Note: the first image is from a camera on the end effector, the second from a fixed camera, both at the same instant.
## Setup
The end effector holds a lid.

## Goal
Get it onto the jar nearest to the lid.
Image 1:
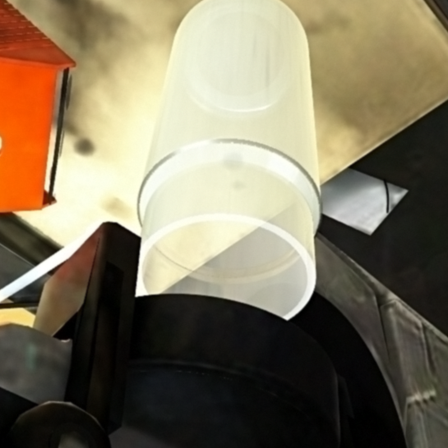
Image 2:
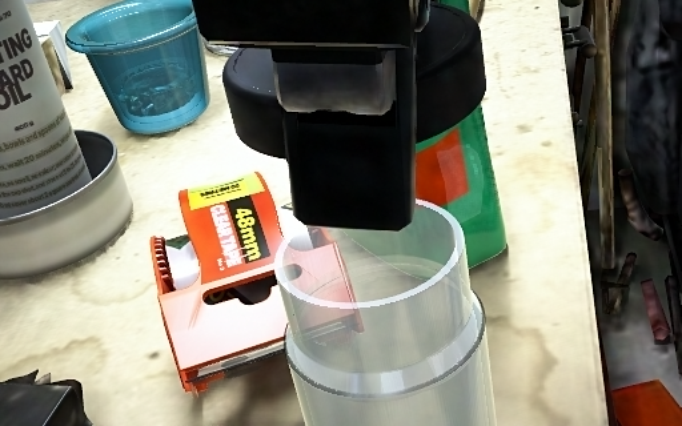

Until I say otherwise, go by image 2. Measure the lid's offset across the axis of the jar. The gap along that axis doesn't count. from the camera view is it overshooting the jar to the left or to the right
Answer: to the right
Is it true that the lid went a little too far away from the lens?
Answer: Yes
